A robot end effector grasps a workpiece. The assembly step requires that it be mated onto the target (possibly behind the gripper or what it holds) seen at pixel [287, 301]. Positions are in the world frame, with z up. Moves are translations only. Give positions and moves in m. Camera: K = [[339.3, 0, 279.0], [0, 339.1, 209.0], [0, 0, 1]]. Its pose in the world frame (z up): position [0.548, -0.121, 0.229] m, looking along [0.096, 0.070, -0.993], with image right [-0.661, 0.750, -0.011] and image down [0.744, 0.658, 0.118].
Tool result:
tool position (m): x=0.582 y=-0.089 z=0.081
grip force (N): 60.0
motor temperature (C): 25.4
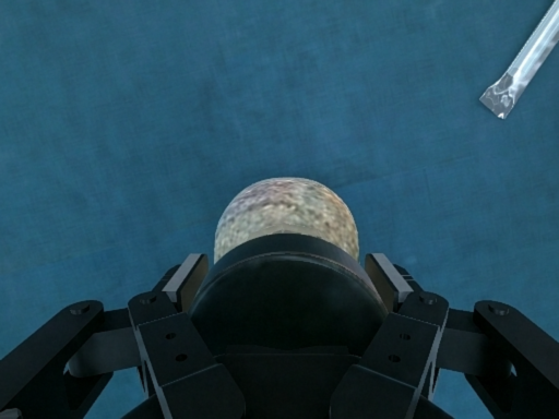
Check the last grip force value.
60.0 N

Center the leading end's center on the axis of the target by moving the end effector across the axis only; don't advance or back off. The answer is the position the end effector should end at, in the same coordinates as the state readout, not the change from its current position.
x=0.581 y=-0.089 z=0.081
